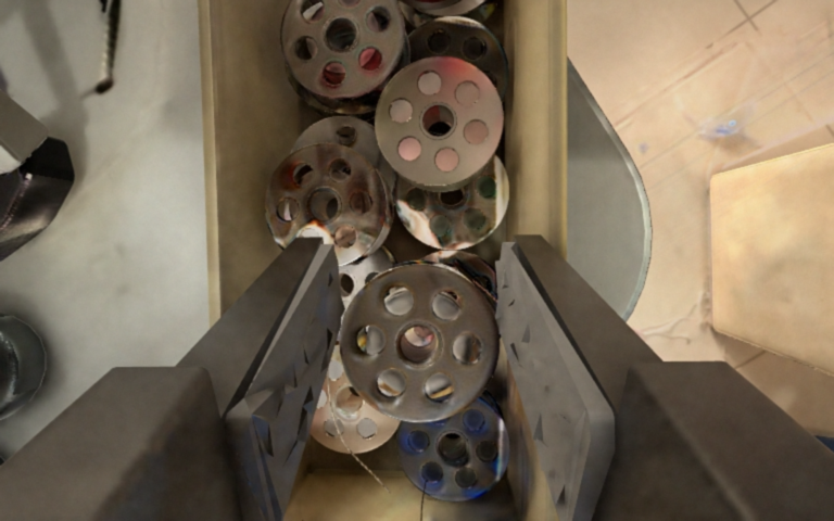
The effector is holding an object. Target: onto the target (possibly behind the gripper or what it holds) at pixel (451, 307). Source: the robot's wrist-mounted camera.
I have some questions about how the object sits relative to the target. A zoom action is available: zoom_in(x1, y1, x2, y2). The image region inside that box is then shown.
zoom_in(250, 180, 580, 510)
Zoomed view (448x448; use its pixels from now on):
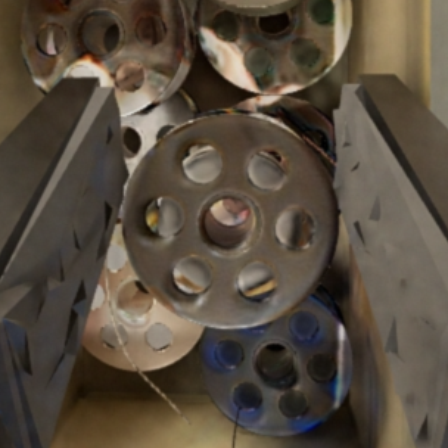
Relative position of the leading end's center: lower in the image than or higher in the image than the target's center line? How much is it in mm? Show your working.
Leading end at (231, 203), target at (274, 172)
Gap along the axis ≈ 18.3 mm
Pushed straight on, it lands at (239, 183)
Its miss has a component of 11.2 px down in the image
Scale that way ≈ 5.92 px/mm
Offset = 11.2 / 5.92 = 1.9 mm
So: lower, 1.9 mm
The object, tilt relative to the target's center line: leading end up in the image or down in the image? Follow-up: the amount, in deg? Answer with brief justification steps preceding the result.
Leading end at (231, 203)
10 mm back along its center line: (230, 221)
If it were straight, that would be at (224, 218)
The difference has a component of 3.0 px down in the image
At about 8.21 px/mm, that's 3.0 / 8.21 = 0.4 mm
Its rear end leans asin(0.4 / 10) = 2° that way, so its leading end points up in the image
So: up, 2°
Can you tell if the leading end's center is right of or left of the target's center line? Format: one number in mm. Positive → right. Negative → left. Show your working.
Leading end at (231, 203), target at (274, 172)
Gap along the axis ≈ 18.3 mm
Pushed straight on, it lands at (239, 183)
Its miss has a component of 34.6 px left
Scale that way ≈ 5.94 px/mm
Offset = 34.6 / 5.94 = 5.8 mm
So: -5.8
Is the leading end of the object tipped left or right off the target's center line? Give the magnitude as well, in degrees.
left, 4°
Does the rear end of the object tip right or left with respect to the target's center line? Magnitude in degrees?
right, 4°
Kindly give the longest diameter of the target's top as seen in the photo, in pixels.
157 px
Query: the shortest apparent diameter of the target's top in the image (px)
154 px
